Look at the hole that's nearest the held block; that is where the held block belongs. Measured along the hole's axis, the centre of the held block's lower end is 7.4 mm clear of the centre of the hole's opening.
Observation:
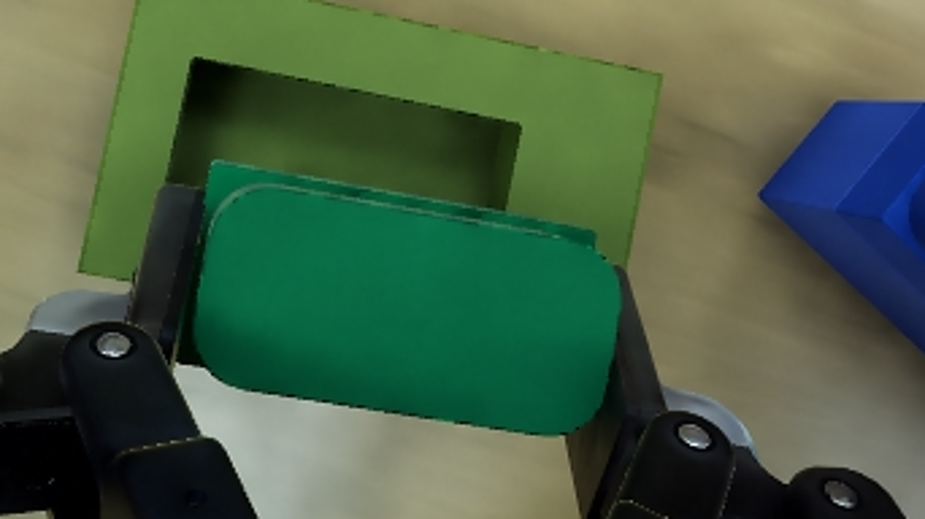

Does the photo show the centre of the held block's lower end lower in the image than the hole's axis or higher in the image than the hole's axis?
Lower
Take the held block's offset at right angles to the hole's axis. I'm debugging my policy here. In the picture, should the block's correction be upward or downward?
Upward
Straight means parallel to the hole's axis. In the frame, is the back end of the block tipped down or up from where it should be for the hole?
up
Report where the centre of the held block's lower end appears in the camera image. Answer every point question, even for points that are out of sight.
(362, 270)
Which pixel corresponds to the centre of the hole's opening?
(342, 176)
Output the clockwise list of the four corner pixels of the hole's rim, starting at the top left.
(191, 55), (522, 123), (489, 294), (154, 232)
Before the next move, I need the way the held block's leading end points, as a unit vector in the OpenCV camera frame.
[-0.15, 0.07, 0.99]
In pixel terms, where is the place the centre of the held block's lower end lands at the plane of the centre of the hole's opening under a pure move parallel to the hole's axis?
(358, 265)
